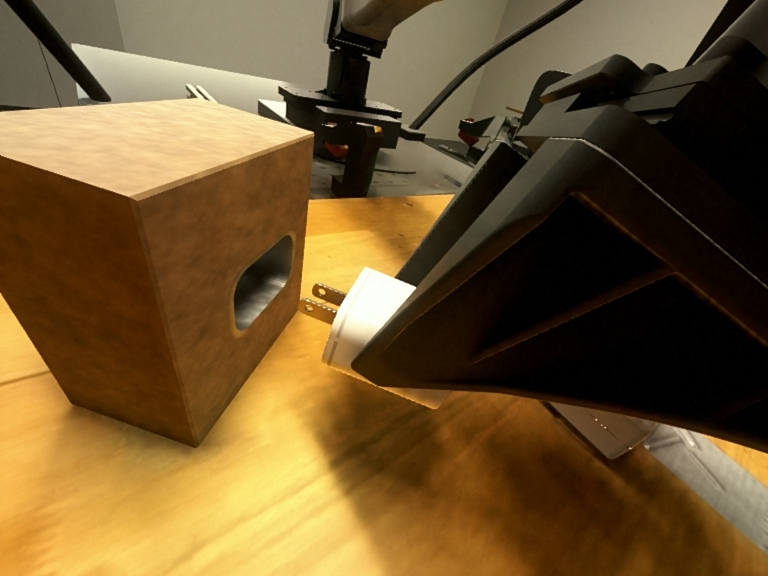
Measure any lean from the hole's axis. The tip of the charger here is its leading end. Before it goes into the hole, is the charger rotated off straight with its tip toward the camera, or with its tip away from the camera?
It's rotated with its tip toward the camera.
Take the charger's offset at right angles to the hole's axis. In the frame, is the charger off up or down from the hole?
down
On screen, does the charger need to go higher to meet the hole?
Yes
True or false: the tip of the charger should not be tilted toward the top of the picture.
True
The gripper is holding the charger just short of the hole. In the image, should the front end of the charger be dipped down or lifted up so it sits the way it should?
down
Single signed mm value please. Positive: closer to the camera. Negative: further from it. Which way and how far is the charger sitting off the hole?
5.2
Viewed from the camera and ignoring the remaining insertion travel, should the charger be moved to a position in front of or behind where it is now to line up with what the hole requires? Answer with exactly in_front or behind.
behind
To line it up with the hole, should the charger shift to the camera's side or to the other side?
the other side
